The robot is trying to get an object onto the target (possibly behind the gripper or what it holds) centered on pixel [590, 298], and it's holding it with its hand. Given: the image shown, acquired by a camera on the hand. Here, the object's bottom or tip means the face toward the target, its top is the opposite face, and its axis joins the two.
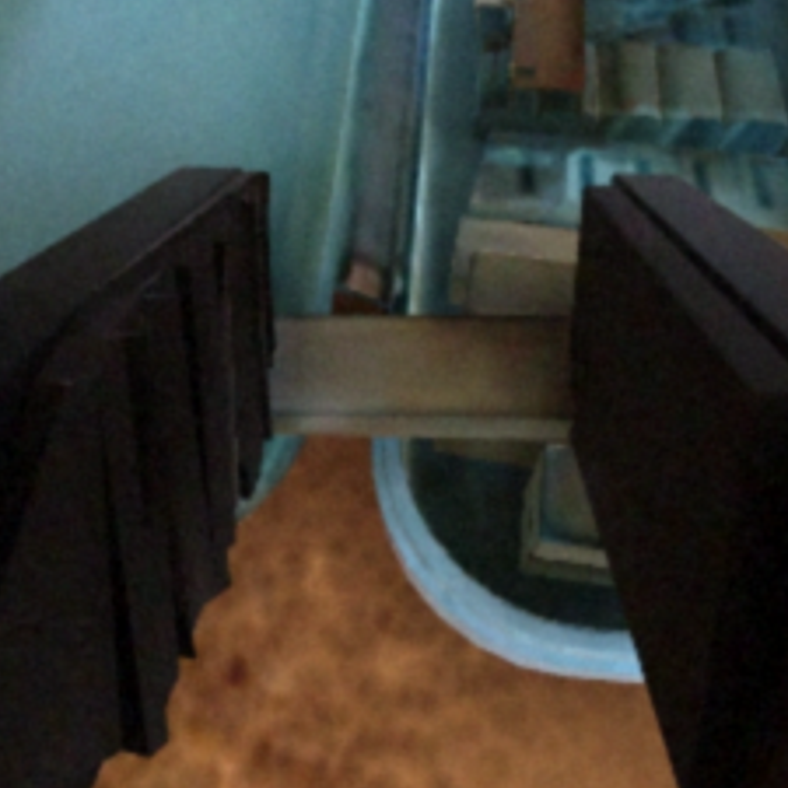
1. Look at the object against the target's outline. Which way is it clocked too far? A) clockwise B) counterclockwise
B
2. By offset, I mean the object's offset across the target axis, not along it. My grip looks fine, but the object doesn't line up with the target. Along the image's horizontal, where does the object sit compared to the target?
To the left of it.
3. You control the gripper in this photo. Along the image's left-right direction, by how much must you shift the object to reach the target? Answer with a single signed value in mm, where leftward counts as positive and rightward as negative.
-17.7 mm
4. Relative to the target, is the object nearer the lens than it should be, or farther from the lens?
Nearer
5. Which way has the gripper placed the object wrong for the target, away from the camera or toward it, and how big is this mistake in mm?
Toward the camera, 20.8 mm.
